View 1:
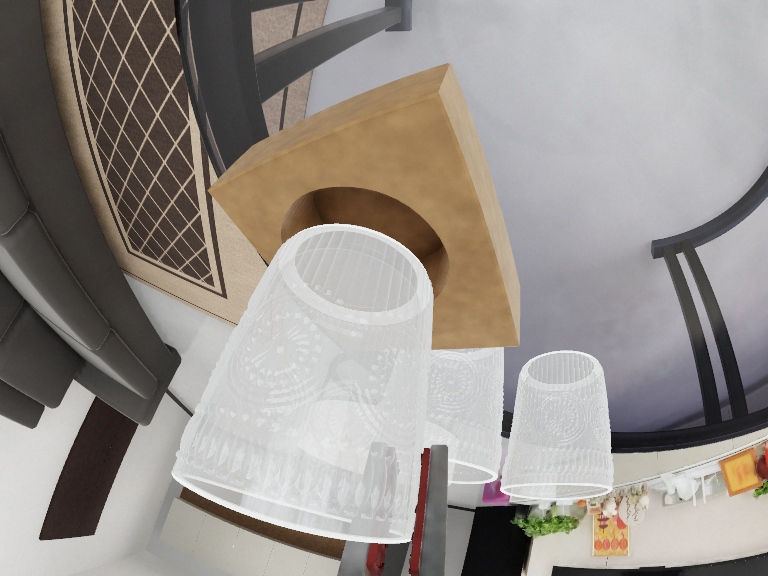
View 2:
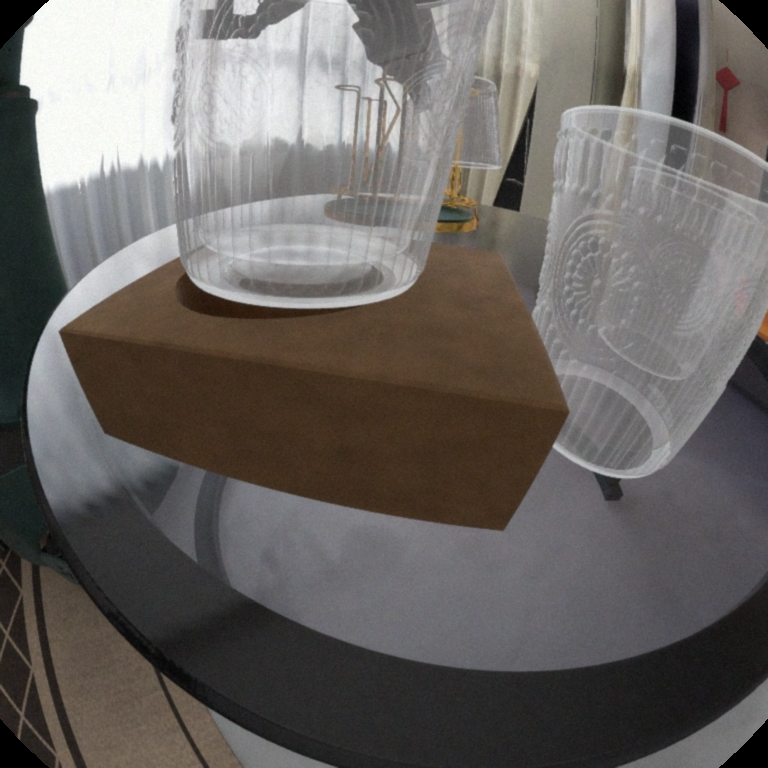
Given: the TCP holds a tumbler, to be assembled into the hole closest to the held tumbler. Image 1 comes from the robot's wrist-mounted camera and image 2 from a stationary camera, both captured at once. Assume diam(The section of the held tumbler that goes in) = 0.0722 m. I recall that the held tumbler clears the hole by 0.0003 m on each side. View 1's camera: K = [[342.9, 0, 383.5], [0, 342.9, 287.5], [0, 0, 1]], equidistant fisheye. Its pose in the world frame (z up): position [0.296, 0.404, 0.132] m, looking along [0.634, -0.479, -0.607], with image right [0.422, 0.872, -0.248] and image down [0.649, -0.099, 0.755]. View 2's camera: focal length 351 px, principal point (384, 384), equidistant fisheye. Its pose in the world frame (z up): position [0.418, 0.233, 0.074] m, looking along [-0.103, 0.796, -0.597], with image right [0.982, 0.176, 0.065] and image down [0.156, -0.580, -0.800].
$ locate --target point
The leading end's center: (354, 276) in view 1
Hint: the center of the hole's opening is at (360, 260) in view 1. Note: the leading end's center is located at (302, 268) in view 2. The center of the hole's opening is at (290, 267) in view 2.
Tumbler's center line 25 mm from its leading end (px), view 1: (340, 326)
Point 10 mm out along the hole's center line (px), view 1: (353, 278)
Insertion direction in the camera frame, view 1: [0.25, -0.75, 0.61]
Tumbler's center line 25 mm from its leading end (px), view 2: (308, 182)
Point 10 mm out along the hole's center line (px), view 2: (289, 236)
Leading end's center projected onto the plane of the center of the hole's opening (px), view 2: (302, 275)
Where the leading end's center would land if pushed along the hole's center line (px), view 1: (356, 272)

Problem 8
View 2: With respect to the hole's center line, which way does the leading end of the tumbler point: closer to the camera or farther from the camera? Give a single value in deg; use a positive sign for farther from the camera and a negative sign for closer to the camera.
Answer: -1

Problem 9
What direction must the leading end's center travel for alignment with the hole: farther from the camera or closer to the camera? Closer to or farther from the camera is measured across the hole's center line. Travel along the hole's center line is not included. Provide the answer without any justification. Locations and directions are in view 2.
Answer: Farther

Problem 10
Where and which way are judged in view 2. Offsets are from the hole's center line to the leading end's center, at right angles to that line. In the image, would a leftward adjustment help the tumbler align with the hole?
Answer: Yes

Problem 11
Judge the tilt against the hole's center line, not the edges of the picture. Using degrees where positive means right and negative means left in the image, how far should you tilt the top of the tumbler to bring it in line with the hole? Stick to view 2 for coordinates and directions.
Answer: -5°

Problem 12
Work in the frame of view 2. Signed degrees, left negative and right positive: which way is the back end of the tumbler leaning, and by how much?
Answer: +5°
